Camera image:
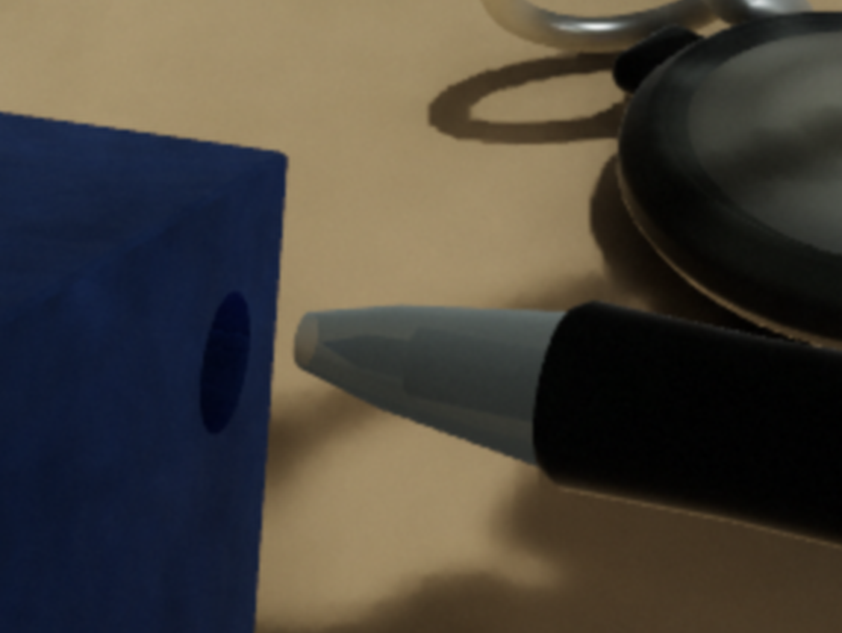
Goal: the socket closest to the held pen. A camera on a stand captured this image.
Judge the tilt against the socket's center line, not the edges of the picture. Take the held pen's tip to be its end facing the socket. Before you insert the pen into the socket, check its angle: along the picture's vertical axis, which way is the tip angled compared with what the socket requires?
Up
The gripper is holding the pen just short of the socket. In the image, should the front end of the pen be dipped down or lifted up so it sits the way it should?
down
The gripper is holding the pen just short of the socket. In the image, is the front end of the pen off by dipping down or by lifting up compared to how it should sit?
up
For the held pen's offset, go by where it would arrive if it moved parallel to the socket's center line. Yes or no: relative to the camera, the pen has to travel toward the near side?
Yes
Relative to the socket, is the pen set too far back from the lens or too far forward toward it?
Too far back from the lens, 7.5 mm.
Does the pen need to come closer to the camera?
Yes.
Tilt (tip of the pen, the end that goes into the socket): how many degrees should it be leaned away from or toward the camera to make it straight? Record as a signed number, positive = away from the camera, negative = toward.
-7.3°
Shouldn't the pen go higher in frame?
No
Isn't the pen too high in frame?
Yes
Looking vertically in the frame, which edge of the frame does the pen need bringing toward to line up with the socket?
The bottom edge
